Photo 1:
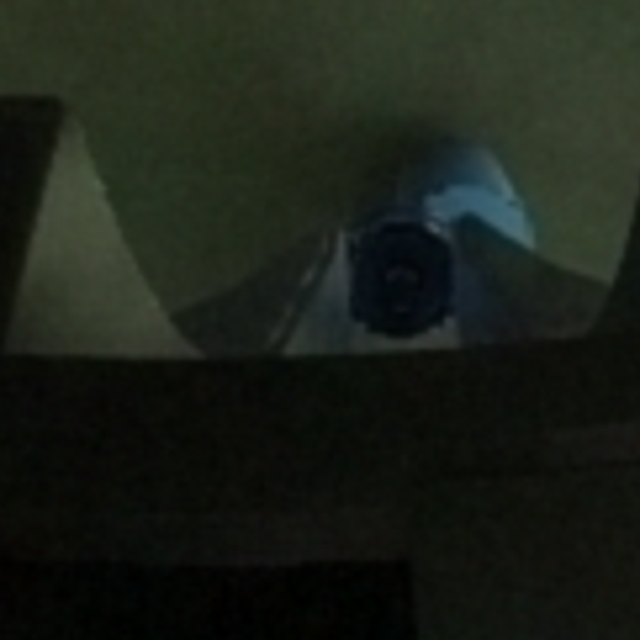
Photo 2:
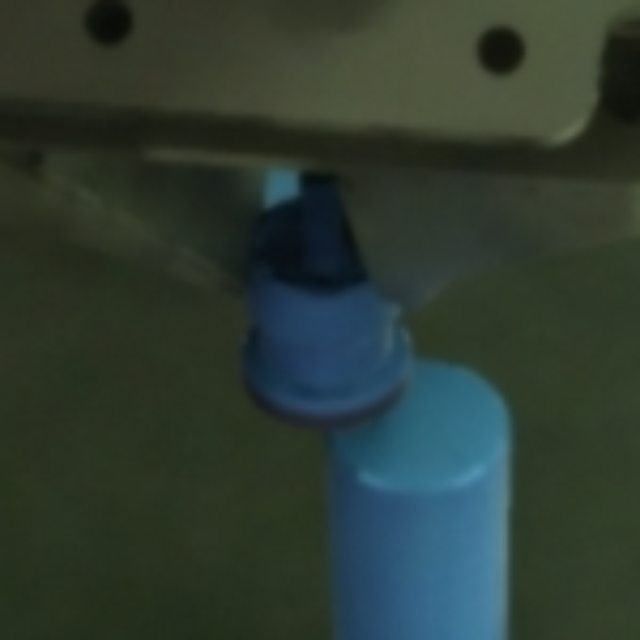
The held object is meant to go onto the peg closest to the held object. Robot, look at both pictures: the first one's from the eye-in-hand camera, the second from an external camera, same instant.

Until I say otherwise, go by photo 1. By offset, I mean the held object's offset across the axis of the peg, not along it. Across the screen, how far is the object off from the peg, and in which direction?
8 mm to the left

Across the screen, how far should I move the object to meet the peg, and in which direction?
8 mm to the right

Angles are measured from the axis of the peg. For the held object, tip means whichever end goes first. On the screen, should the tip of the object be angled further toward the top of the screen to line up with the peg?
Yes

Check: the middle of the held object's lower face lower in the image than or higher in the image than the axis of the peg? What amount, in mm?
0 mm

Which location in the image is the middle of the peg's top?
(466, 249)

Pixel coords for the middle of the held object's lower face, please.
(400, 261)

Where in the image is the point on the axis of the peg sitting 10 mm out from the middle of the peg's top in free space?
(471, 265)

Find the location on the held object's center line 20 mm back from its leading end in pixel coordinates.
(401, 290)

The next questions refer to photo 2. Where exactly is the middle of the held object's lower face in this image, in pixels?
(327, 376)

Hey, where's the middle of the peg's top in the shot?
(417, 421)

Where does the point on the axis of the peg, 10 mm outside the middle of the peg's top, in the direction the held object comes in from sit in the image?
(416, 338)

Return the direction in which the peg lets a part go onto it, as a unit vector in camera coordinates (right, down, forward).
[-0.03, 0.69, 0.72]

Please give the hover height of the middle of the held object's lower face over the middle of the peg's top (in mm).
5 mm

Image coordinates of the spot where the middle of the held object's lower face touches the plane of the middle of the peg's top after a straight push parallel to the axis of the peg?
(328, 414)

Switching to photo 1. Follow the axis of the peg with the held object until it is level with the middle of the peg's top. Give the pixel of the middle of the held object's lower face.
(400, 253)
